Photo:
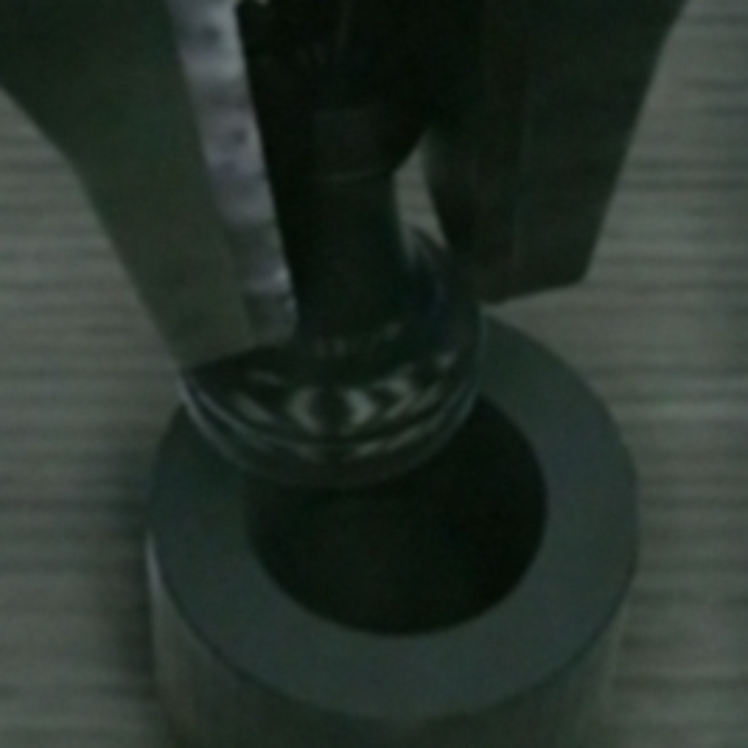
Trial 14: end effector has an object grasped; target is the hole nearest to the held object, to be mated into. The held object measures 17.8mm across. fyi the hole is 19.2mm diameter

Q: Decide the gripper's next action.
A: Swing the object's top 8 degrees nearer to the camera, pivoting on its leading end. Shift the object 4.4 mm to the right and 1.5 mm further from the camera. Then guide it straight in.
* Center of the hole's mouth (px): (394,499)
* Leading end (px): (328,376)
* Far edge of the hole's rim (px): (401,370)
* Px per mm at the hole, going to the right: 15.9
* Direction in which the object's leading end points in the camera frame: [0.04, 0.64, 0.76]
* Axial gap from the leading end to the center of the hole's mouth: 16.6 mm
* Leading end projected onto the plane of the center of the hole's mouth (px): (322,516)
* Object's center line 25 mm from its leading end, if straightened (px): (338,118)
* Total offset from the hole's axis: 4.7 mm
